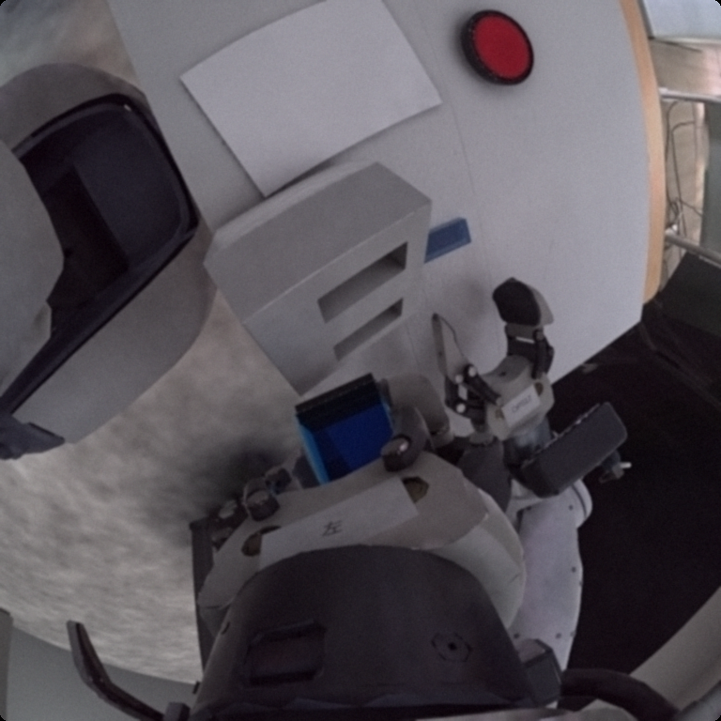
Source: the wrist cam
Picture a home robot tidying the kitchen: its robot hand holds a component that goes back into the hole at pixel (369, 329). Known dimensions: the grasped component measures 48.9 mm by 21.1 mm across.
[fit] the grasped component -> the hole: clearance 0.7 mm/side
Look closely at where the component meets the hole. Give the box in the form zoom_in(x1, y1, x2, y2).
zoom_in(130, 230, 390, 490)
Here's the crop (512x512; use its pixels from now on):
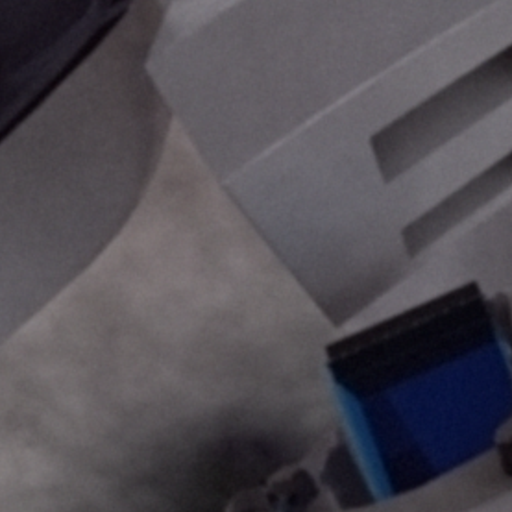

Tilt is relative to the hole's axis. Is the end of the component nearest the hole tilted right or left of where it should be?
right
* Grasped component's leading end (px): (406, 323)
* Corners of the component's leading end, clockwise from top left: (323, 344), (474, 277), (486, 304), (345, 365)
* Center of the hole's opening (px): (473, 196)
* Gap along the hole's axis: 0.0176 m

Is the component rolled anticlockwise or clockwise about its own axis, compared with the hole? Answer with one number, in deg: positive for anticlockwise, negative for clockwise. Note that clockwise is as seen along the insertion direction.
4.1

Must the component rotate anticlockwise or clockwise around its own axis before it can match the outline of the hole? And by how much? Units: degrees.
4.1 degrees clockwise

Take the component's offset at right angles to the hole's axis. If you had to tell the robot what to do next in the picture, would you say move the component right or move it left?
I'd say move it right.

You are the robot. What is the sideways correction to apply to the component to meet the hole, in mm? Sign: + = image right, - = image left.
+38.6 mm

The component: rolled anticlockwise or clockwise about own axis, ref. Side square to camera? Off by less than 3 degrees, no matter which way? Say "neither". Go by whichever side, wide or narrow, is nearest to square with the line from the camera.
Anticlockwise

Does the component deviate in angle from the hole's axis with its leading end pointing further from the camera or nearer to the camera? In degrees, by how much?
13.4 degrees further

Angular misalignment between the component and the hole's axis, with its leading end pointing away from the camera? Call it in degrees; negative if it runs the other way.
13.4
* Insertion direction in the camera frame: [-0.61, -0.73, 0.32]
